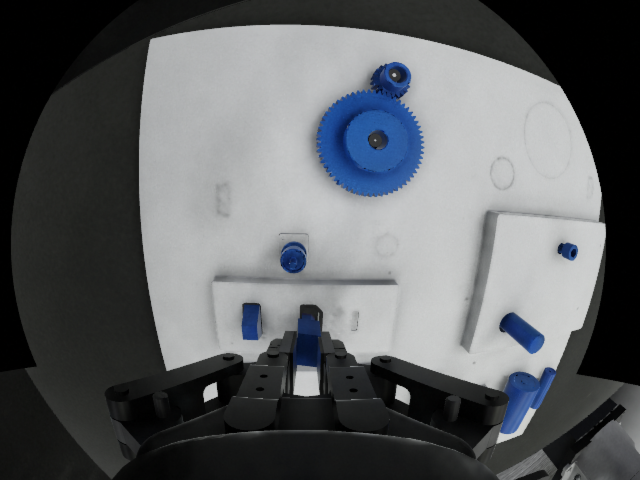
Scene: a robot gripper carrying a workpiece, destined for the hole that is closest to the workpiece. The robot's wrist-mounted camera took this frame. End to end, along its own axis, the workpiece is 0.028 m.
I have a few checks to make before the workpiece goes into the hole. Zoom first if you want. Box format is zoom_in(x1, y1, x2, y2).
zoom_in(250, 280, 350, 380)
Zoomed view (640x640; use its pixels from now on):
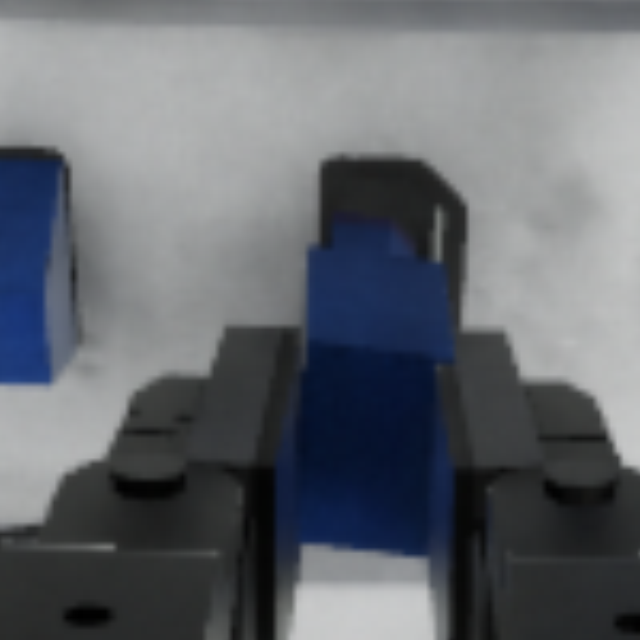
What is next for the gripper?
Move the workpiece 2.7 mm right and 1.8 mm to the near side. Then guide it straight in.
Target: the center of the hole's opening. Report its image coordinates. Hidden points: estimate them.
(391,264)
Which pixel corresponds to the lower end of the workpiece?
(365,294)
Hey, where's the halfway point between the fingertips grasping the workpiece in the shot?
(364,459)
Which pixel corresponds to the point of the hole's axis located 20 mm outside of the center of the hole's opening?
(399,372)
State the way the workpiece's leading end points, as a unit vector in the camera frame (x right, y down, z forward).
[-0.04, -0.21, 0.98]
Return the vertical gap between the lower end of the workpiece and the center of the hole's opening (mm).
2.6
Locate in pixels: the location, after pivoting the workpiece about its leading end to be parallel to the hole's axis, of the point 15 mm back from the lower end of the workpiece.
(368,376)
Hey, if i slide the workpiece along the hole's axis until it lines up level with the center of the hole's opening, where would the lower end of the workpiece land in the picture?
(364,281)
